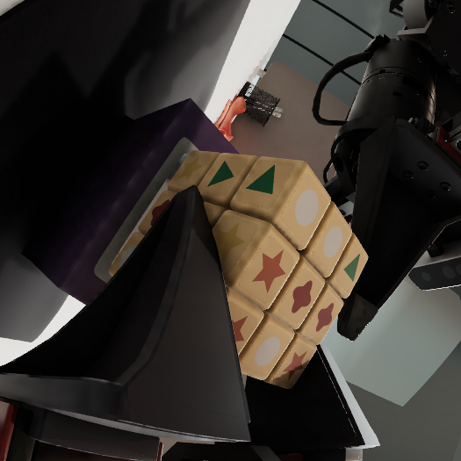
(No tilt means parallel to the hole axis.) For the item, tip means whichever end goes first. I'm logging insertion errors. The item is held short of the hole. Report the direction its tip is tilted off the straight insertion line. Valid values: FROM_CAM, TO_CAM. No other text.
FROM_CAM

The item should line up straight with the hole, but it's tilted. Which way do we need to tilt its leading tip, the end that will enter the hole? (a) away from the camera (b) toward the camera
b

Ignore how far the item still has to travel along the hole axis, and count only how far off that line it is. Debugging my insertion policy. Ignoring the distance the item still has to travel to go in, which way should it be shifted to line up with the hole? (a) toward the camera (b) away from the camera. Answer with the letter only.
b

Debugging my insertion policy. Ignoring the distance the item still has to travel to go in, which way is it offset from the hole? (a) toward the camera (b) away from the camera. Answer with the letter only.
a

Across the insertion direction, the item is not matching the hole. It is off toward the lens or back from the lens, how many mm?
Toward the lens, 4.8 mm.

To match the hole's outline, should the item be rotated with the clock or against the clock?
with

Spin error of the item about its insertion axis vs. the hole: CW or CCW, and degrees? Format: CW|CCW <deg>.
CCW 3

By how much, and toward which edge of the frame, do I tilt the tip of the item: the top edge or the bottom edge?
10° toward the bottom edge

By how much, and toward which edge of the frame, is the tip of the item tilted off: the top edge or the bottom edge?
10° toward the top edge
